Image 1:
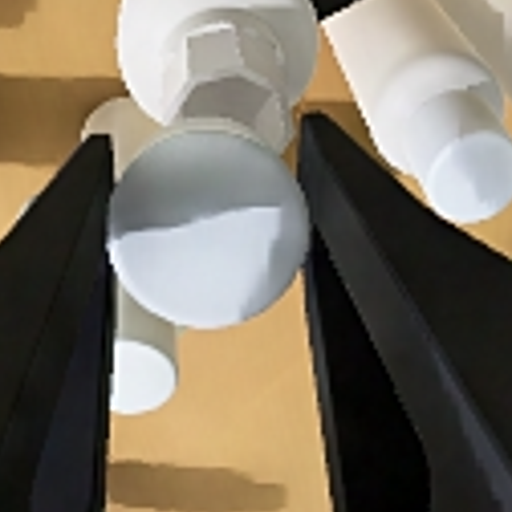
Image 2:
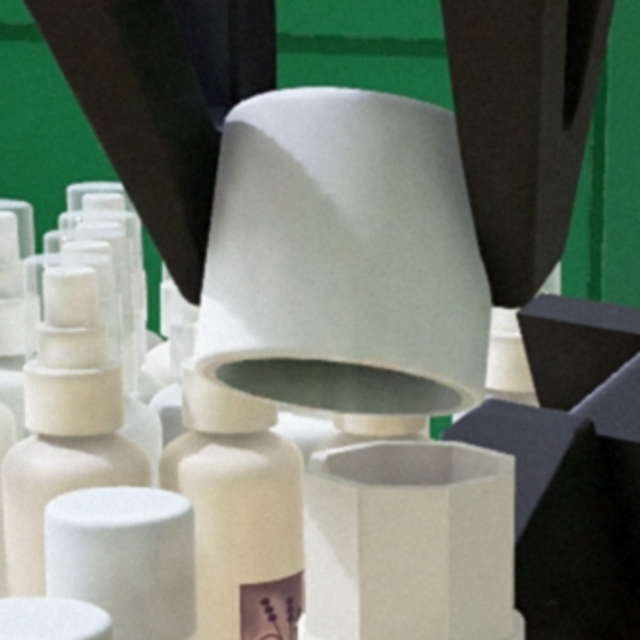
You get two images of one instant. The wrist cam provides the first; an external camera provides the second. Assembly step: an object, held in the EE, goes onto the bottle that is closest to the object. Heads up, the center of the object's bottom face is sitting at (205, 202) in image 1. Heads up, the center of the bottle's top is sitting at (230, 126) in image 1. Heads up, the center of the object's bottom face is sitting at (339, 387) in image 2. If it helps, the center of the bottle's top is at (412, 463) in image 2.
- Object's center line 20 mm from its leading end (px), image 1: (207, 228)
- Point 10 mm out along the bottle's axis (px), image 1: (235, 159)
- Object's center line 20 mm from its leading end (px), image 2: (362, 165)
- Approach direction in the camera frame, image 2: [-0.03, 0.96, 0.27]
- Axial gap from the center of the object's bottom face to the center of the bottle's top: 0.008 m
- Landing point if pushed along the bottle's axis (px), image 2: (340, 480)
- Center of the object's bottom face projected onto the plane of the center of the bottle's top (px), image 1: (203, 173)
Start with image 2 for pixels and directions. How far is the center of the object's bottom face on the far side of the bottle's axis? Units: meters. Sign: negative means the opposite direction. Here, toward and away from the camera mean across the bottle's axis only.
-0.006
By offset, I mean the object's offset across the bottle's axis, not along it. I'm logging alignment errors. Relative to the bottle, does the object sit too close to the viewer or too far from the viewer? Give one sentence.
It sits too close to the viewer.
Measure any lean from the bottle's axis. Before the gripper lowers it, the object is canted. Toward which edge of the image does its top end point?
Right
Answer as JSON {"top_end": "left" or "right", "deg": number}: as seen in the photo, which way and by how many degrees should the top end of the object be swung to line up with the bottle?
{"top_end": "left", "deg": 6}
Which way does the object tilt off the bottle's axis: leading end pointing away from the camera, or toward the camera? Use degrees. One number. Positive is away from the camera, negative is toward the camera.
-23
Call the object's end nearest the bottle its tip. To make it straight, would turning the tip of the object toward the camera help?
No
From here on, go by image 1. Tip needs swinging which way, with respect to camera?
Toward the camera.
